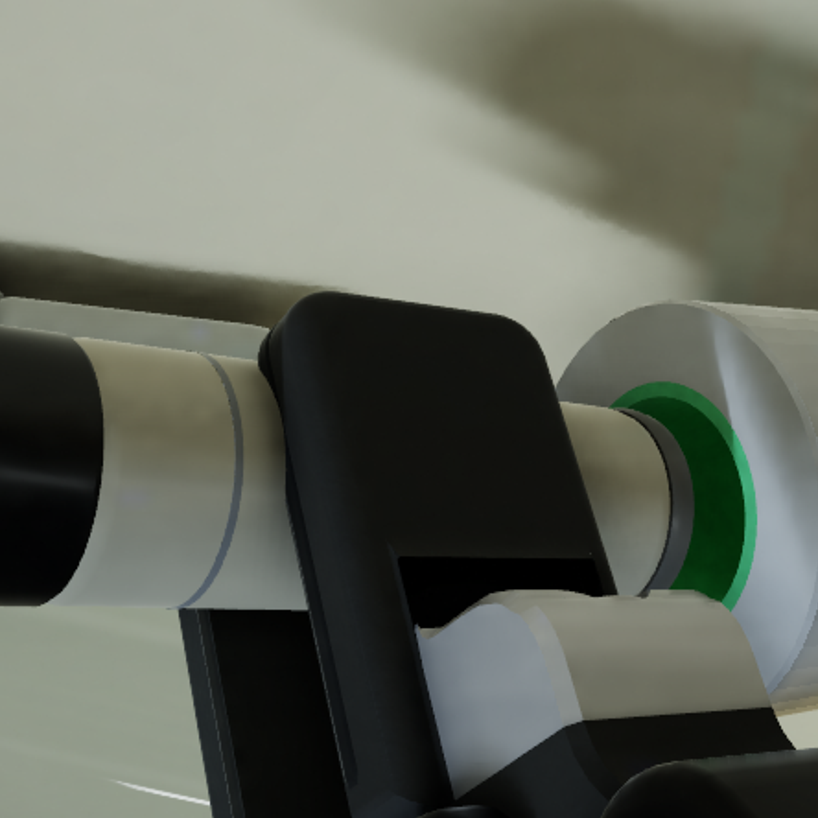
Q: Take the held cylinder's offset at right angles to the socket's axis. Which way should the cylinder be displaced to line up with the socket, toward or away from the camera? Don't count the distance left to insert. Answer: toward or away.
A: away

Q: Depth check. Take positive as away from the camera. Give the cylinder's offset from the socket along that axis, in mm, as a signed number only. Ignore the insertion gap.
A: -1.9

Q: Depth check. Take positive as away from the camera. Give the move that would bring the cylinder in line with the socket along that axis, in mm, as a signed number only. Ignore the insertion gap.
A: +1.9

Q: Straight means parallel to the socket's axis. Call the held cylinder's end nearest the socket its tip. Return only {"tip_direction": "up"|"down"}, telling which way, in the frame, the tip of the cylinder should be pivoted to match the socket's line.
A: {"tip_direction": "up"}

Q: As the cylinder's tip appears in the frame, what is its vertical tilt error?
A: Tip tilted down

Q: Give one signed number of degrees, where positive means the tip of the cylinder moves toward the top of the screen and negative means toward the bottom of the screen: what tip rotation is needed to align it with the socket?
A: 5
